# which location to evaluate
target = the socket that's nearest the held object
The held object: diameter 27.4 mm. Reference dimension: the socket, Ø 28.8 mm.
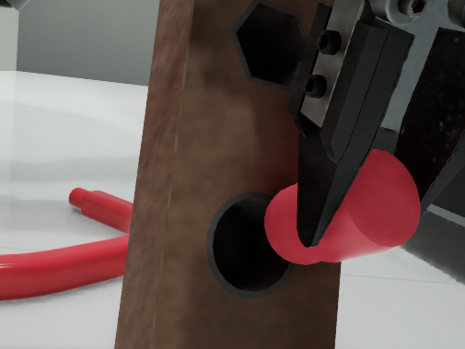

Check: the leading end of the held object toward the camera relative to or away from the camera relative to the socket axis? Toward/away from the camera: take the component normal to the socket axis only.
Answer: away

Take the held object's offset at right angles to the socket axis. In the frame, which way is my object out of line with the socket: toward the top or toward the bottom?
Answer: top

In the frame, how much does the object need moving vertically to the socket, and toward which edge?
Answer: 5.8 mm, toward the bottom edge

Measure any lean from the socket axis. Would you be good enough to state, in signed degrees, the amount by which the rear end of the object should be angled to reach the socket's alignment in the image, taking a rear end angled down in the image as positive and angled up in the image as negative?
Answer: +10.4°

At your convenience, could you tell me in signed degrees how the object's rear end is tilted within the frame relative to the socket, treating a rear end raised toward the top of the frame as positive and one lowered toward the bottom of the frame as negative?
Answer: +10.4°
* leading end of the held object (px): (296, 226)
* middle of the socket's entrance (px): (254, 244)
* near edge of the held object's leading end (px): (264, 226)
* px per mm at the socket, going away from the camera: 2.8
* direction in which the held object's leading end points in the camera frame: [-0.48, 0.26, 0.84]
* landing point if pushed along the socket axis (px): (290, 226)
